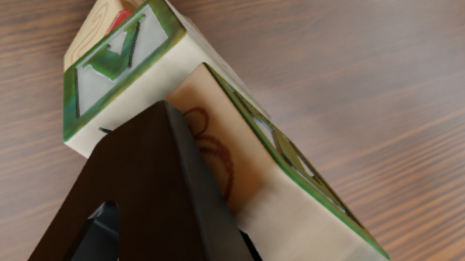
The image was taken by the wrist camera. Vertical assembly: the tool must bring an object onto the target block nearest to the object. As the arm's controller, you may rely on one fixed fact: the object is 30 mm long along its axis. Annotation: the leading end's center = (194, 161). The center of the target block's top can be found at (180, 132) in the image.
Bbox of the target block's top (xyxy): [60, 31, 275, 218]
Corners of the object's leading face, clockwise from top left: (68, 186), (201, 57), (293, 142), (189, 250)
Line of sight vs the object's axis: 41°
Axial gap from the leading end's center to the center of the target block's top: 0.66 cm
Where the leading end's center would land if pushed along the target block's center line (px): (185, 141)
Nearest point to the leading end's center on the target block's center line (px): (188, 153)

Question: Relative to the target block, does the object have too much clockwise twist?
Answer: No.

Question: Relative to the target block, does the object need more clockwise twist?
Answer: Yes.

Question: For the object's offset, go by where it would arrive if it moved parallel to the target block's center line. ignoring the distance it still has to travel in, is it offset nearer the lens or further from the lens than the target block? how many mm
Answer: further from the lens, 2.5 mm

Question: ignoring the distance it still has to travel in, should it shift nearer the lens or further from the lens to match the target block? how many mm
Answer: nearer the lens, 2.5 mm
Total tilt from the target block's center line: 1°
